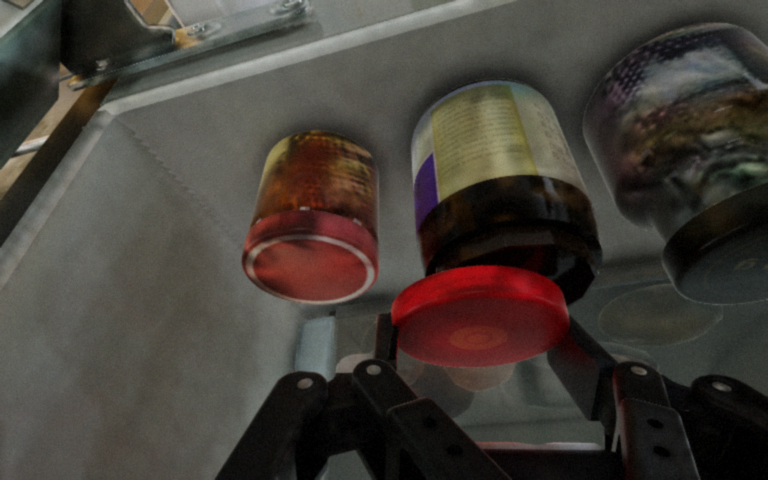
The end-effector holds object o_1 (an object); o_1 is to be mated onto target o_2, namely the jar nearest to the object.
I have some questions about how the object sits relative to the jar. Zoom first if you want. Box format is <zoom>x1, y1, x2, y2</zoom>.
<zoom>330, 130, 680, 480</zoom>
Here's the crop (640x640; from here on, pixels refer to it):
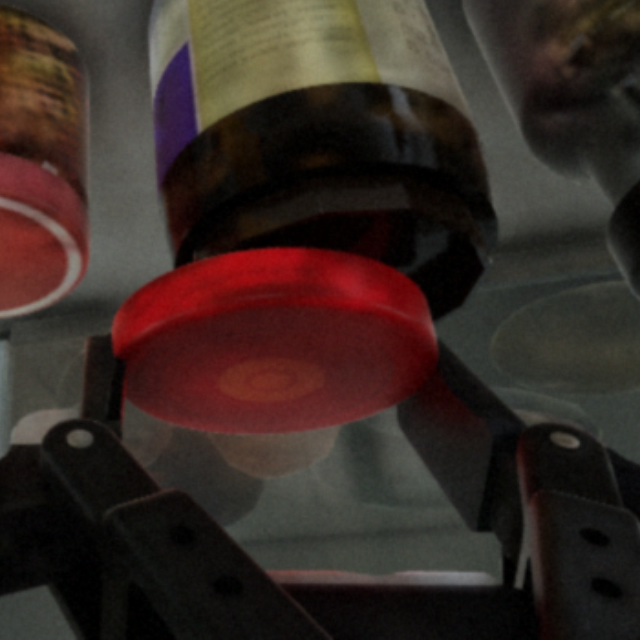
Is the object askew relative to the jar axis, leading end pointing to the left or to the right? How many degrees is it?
1° right
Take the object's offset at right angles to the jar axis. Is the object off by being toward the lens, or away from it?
Away from the lens, 6.7 mm.
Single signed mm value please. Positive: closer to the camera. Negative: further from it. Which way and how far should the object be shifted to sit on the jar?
6.7
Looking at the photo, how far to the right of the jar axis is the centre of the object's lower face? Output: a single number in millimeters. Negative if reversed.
-15.4
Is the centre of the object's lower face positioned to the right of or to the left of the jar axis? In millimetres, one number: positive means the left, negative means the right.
15.4
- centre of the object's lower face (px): x=264, y=331
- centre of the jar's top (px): x=336, y=293
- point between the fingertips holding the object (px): x=252, y=367
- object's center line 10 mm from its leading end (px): x=270, y=376
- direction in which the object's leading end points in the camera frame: [0.02, -0.80, 0.60]
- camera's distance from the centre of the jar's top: 15.8 cm
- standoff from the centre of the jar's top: 2.6 mm
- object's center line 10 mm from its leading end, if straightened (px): x=271, y=376
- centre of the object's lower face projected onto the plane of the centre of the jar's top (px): x=263, y=320
